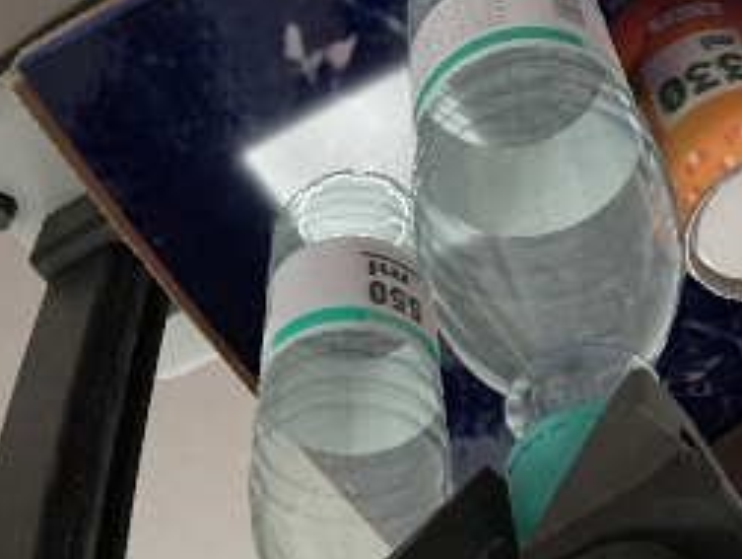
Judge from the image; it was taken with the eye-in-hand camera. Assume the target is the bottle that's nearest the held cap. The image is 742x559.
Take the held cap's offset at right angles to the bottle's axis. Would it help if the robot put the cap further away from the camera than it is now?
Yes
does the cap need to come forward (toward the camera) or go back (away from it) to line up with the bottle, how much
back, 13.2 mm
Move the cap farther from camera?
Yes
